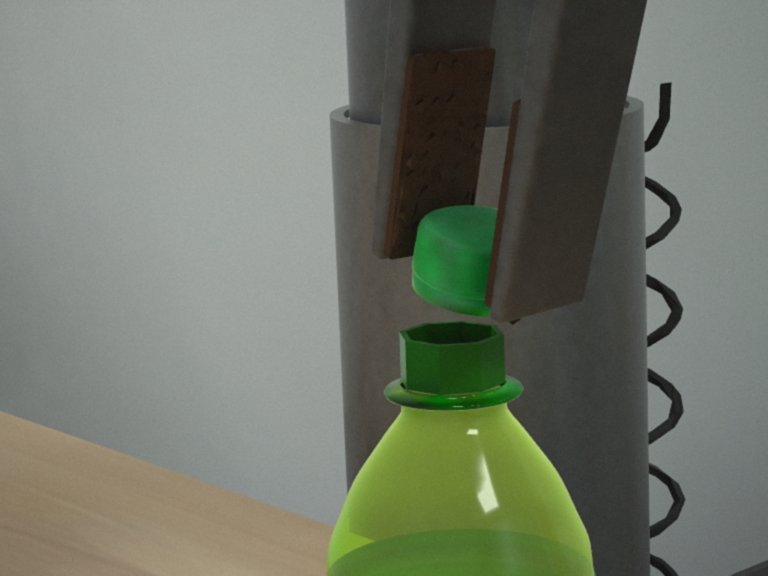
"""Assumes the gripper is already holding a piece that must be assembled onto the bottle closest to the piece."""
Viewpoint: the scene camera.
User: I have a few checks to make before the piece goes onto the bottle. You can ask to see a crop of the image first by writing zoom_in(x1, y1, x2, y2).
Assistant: zoom_in(350, 200, 650, 500)
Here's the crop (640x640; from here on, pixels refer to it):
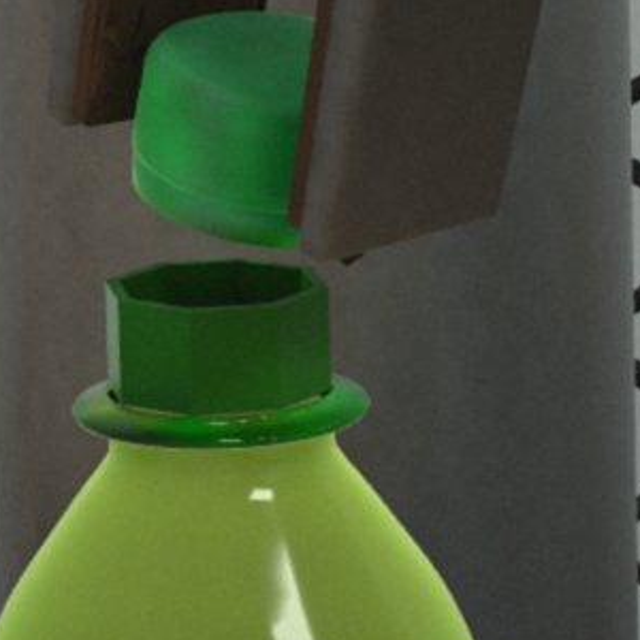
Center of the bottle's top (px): (216, 283)
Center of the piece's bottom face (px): (267, 191)
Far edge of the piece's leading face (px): (268, 137)
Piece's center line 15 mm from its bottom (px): (285, 61)
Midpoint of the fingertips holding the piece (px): (268, 160)
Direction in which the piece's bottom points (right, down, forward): [-0.11, 0.91, 0.40]
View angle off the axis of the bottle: 76°
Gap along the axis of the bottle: 0.0112 m
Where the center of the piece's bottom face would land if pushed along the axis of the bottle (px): (270, 293)
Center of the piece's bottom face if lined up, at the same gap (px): (212, 182)

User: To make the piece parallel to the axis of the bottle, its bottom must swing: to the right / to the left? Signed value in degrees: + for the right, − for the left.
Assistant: 9

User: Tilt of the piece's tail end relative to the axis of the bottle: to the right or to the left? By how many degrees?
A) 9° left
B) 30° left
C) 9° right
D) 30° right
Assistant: C

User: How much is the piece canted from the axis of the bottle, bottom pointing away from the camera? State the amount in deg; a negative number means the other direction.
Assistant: 11

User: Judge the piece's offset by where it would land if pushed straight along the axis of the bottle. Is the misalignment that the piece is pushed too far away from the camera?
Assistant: No
